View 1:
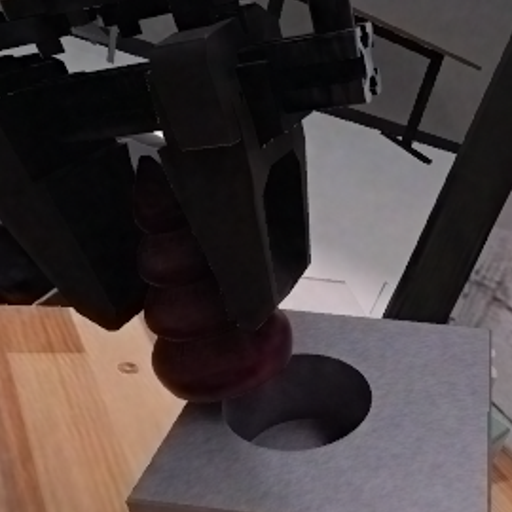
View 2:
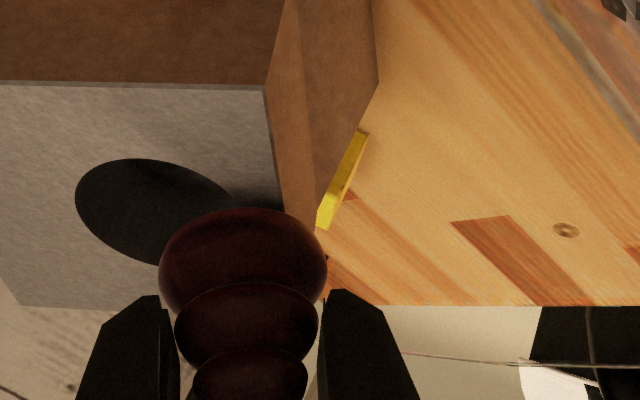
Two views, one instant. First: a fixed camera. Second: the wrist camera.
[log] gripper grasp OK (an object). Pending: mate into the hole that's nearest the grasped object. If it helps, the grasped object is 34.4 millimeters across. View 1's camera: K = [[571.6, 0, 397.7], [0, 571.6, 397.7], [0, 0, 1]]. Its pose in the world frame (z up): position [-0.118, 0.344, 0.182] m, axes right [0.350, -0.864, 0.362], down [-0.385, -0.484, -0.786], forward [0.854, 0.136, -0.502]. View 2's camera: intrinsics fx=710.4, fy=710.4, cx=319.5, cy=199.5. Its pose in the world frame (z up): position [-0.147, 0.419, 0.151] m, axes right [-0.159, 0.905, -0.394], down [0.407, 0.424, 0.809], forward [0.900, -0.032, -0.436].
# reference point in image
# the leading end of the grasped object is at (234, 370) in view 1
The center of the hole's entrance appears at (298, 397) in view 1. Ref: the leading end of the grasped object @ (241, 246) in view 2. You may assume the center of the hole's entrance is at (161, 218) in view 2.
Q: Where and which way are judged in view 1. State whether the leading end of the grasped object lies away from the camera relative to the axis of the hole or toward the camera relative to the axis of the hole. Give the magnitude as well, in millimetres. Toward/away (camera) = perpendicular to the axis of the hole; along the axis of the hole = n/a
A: Away, 10.2 mm
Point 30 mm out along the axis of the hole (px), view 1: (287, 292)
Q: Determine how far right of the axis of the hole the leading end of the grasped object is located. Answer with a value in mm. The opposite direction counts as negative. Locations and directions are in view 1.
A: -14.6
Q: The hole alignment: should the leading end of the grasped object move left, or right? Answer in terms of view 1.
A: Right
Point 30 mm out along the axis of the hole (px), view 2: (121, 344)
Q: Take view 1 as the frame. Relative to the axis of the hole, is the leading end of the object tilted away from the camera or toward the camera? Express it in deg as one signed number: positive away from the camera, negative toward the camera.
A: -8
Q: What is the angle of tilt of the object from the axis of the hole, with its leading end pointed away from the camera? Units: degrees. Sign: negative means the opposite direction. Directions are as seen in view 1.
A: -8
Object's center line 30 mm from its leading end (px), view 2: (250, 378)
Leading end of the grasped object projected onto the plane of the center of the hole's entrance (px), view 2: (244, 233)
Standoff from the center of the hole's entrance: 3.3 mm
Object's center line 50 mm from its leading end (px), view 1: (148, 167)
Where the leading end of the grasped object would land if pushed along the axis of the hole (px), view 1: (236, 380)
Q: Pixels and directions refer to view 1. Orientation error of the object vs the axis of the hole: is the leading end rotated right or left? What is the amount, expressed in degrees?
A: Right, 11 degrees
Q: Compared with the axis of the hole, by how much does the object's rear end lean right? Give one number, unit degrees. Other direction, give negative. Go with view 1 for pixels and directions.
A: -11
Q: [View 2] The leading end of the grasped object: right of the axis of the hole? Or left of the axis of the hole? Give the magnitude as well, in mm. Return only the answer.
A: Right, 17.7 mm
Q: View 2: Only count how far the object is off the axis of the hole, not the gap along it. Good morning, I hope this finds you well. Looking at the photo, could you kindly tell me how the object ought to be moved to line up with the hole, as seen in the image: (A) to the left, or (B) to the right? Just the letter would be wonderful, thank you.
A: A
